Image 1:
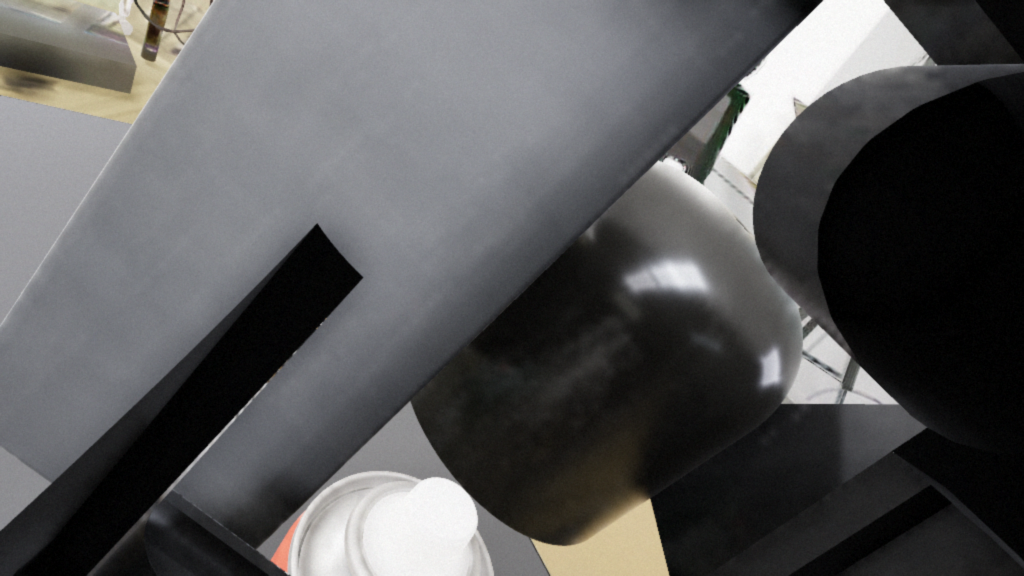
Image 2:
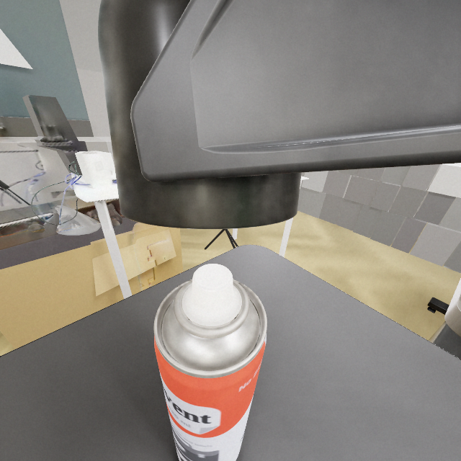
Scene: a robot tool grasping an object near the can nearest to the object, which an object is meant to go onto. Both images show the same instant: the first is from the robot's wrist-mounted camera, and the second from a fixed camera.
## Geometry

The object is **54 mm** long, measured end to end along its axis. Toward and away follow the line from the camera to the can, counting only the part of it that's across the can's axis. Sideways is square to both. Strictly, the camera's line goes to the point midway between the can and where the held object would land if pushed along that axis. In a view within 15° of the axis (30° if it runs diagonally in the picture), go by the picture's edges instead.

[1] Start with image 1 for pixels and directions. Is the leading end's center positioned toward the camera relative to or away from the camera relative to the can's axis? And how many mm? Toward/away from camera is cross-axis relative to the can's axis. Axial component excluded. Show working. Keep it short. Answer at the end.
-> Image 1: leading end at (512, 412), can at (446, 508)
Image 2: leading end at (212, 206), can at (213, 275)
Let g be the gap along the axis, d the offset away from image 1's camera, and s the offset to the right in image 1
s ≈ -1.5 mm
In image 1 it looks 20.9 mm out along the axis: 0.68 g + 0.73 d + 0.01 s = 20.9
In image 2 it looks -0.8 mm across the axis (right is positive): -0.93 d + 0.36 s = -0.8
Solving: g = 30.5 mm, d = 0.3 mm
Final answer: Away, 0.3 mm
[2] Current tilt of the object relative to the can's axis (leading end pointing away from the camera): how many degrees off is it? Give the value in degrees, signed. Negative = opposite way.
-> -6
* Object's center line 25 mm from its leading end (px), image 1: (608, 333)
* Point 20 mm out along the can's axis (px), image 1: (491, 450)
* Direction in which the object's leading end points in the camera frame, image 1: [-0.67, 0.63, 0.38]
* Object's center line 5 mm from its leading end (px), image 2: (212, 190)
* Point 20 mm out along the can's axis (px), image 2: (214, 232)
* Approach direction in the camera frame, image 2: [-0.06, 0.87, 0.48]
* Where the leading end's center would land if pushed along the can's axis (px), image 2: (211, 277)
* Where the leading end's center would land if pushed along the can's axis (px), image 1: (441, 502)
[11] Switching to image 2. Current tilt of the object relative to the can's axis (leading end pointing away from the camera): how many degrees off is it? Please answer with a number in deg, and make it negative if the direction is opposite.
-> -12
